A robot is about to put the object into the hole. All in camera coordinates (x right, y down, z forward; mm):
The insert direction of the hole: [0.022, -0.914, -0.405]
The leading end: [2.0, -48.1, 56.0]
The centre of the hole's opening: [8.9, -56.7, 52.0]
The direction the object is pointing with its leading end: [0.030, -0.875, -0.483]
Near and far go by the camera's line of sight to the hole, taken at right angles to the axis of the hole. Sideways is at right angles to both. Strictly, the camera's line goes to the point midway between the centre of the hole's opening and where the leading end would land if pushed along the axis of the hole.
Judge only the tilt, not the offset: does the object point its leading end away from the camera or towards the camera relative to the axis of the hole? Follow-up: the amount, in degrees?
Towards, 5°
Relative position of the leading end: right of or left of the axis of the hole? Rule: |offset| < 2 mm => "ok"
Left
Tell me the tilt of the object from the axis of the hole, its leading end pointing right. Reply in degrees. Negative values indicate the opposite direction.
1
